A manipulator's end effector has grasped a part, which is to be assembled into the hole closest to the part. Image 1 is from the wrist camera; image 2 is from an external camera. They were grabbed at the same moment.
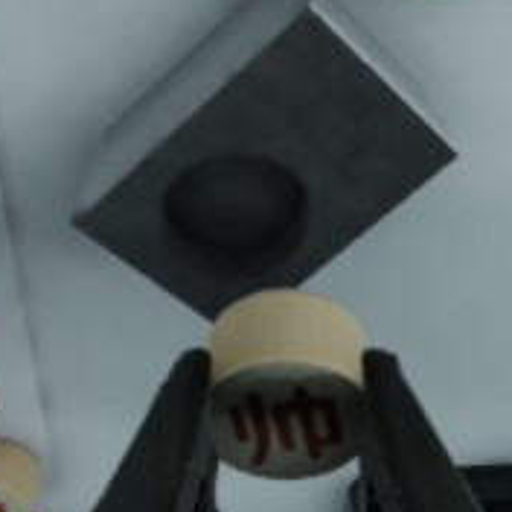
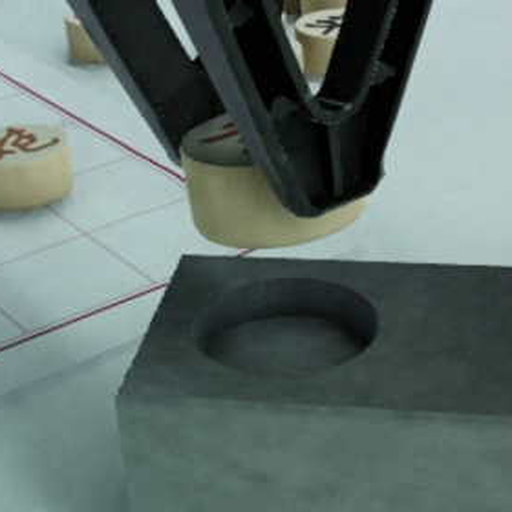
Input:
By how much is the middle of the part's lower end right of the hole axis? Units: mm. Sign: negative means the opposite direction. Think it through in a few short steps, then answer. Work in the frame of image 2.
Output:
Leading end at [280, 213], hole at [285, 323]
Gap along the axis ≈ 23.9 mm
Pushed straight in, it lands at [288, 355]
Its miss has a component of 1.8 px right
Scale that way ≈ 6.55 px/mm
Offset = 1.8 / 6.55 = 0.3 mm
Answer: 0.3

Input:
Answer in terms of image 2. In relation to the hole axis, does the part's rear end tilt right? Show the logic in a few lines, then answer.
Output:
Leading end at [280, 213]
10 mm back along its center line: [271, 146]
If it were straight, that would be at [277, 147]
The difference has a component of 6.2 px left
At about 7.33 px/mm, that's 6.2 / 7.33 = 0.8 mm
Its rear end leans asin(0.8 / 10) = 5° that way, so its leading end points right
Answer: No

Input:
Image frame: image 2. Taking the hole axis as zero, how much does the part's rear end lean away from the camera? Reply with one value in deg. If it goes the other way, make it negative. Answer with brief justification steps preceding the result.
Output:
Leading end at [280, 213]
10 mm back along its center line: [271, 146]
If it were straight, that would be at [277, 147]
The difference has a component of 1.5 px away from the camera
At about 3.0 px/mm, that's 1.5 / 3.0 = 0.5 mm
Its rear end leans asin(0.5 / 10) = 3° that way, so its leading end points towards the camera
Answer: 3

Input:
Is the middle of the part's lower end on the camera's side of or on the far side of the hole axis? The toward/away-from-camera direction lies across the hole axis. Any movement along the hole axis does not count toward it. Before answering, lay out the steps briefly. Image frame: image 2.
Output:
Image 2: leading end at [280, 213], hole at [285, 323]
Image 1: leading end at [286, 344], hole at [234, 218]
Let g be the gap along the axis, d the offset away from image 2's camera, and s the offset to the right in image 2
s ≈ 0.3 mm
In image 2 it looks 15.6 mm out along the axis: 0.85 g + 0.52 d = 15.6
In image 1 it looks 18.9 mm out along the axis: 0.63 g - 0.45 d - 0.64 s = 18.9
Solving: g = 23.9 mm, d = -9.0 mm
Answer: Camera's side

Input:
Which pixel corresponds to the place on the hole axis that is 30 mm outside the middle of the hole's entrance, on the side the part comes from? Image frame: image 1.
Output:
[237, 358]

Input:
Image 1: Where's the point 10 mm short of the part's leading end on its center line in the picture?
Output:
[286, 407]

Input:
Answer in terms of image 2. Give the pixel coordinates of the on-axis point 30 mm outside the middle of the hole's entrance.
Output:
[275, 146]

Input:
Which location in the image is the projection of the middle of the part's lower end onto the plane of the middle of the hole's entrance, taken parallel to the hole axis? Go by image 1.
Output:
[274, 238]

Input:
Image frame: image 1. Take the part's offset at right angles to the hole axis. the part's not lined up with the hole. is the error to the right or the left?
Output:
to the right

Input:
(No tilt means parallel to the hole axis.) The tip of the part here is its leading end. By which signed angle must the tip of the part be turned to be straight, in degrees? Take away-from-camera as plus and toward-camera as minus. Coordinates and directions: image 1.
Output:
+2°

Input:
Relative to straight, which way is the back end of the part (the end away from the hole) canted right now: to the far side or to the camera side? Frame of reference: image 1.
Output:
Far side

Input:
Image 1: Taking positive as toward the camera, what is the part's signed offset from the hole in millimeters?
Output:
-5.4 mm

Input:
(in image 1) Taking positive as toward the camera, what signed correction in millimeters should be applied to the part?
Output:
+5.4 mm
